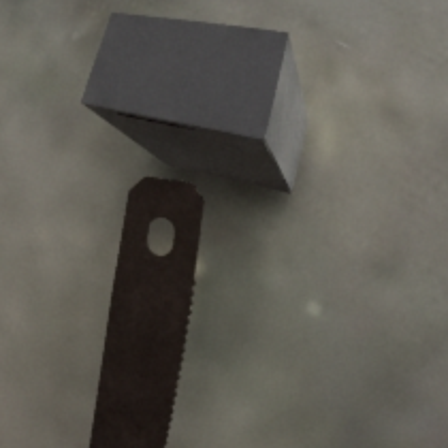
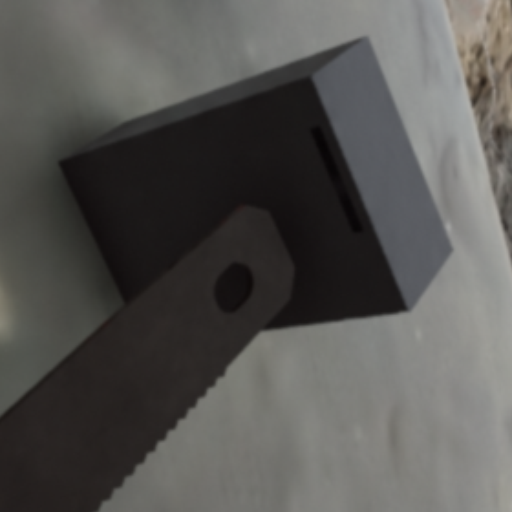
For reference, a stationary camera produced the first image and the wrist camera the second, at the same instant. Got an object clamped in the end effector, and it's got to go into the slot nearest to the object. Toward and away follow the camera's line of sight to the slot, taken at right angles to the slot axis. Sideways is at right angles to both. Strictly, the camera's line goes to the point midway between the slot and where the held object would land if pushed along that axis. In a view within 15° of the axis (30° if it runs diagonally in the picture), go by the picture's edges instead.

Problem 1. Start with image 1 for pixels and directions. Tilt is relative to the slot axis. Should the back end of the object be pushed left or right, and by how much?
Left, 9.7°
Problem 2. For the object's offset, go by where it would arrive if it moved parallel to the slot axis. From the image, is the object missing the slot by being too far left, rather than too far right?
No
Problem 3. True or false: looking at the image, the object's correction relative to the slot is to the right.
False
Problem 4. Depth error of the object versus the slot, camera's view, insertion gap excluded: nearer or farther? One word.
farther
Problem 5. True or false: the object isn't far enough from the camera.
False
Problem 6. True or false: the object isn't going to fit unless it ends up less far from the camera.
True
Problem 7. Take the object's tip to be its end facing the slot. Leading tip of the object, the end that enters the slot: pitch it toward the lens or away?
Away
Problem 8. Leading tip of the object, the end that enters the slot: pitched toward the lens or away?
Toward the lens
